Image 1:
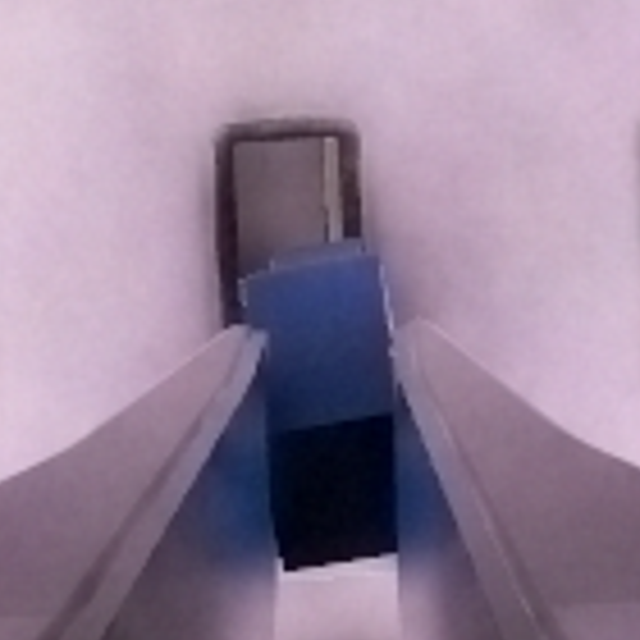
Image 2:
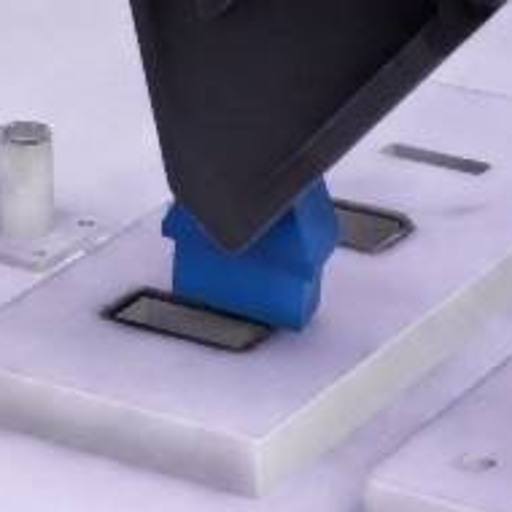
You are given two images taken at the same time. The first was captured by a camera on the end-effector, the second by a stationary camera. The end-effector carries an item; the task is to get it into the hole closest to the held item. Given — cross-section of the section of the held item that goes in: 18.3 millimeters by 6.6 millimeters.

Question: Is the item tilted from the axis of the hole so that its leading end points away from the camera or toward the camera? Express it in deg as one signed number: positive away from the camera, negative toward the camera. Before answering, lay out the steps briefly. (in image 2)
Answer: If it were straight, the item would be seen about 65° from end-on
It's seen about 52° from end-on
Its tail end leans 65 - 52 = 13° toward the camera, so its leading end points away from the camera
So: 13
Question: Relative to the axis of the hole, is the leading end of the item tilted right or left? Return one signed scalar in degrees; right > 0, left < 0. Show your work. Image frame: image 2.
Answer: Leading end at [244, 299]
10 mm back along its center line: [250, 238]
If it were straight, that would be at [244, 229]
The difference has a component of 5.8 px right
At about 7.77 px/mm, that's 5.8 / 7.77 = 0.7 mm
Its tail end leans asin(0.7 / 10) = 4° that way, so its leading end points left
So: -4
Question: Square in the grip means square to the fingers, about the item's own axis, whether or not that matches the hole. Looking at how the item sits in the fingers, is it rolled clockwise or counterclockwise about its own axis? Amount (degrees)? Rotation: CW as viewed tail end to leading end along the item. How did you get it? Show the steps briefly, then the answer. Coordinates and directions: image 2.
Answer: Across its leading end, its midline runs from [180, 279] to [309, 319]
Square in the fingers, that would run from [186, 273] to [304, 325]
So it's rolled about 9° counterclockwise
So: counterclockwise, 9°
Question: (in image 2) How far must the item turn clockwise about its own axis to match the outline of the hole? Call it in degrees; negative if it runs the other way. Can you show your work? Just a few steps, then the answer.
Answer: Across its leading end, its midline runs from [180, 279] to [309, 319]
Matched to the hole, that would run from [185, 273] to [304, 325]
So it's rolled about 9° counterclockwise
So: 9
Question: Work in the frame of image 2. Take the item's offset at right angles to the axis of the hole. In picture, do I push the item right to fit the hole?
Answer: No
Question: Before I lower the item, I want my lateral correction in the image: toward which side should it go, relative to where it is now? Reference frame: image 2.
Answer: The left.
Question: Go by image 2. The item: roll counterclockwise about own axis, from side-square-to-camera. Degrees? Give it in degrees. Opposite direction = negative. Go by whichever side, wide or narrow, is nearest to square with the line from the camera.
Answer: -20
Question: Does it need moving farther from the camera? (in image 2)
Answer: Yes.
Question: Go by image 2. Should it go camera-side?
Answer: No.
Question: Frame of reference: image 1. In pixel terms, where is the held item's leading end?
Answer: [337, 355]
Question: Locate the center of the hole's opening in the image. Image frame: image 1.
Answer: [292, 266]
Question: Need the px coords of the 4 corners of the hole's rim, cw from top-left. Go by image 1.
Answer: [231, 141], [338, 135], [352, 388], [246, 397]
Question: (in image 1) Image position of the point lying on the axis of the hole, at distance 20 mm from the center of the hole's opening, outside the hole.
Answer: [329, 294]
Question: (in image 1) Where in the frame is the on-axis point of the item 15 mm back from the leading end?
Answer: [338, 428]
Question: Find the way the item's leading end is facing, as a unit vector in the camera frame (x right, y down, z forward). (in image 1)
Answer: [0.03, -0.21, 0.98]
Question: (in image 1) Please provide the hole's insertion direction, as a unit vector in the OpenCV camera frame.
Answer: [-0.12, -0.02, 0.99]
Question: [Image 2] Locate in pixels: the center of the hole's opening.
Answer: [190, 319]
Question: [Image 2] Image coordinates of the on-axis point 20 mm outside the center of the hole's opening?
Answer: [187, 178]
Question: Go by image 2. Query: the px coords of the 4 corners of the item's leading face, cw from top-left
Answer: [191, 265], [319, 305], [300, 333], [170, 292]
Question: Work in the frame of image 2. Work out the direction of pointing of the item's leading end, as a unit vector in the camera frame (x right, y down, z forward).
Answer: [-0.06, 0.77, 0.64]
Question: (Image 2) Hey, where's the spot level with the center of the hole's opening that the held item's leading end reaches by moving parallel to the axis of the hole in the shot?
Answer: [245, 323]
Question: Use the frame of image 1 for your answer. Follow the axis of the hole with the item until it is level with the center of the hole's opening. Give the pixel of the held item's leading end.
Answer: [330, 349]
